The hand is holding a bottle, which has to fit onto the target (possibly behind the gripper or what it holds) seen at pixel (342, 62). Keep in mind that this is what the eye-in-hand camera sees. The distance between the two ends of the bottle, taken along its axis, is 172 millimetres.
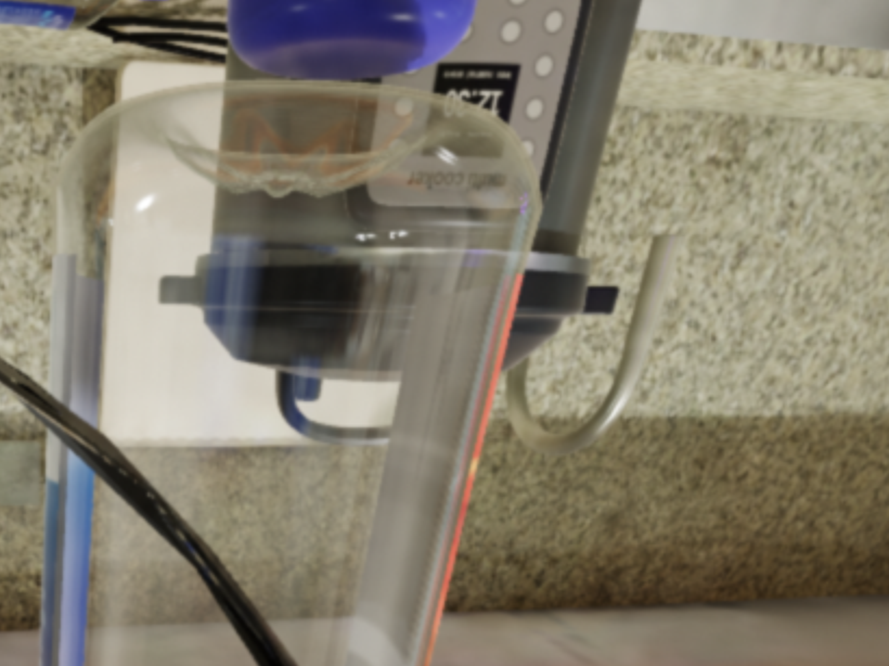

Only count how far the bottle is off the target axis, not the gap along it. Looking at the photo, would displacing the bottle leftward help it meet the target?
No
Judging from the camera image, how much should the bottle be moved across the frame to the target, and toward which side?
6 mm toward the right
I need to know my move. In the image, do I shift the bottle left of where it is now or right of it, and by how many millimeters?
Right of it, 6 mm
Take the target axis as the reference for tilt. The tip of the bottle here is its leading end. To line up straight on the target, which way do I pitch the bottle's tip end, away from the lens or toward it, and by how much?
Toward the lens, 3°
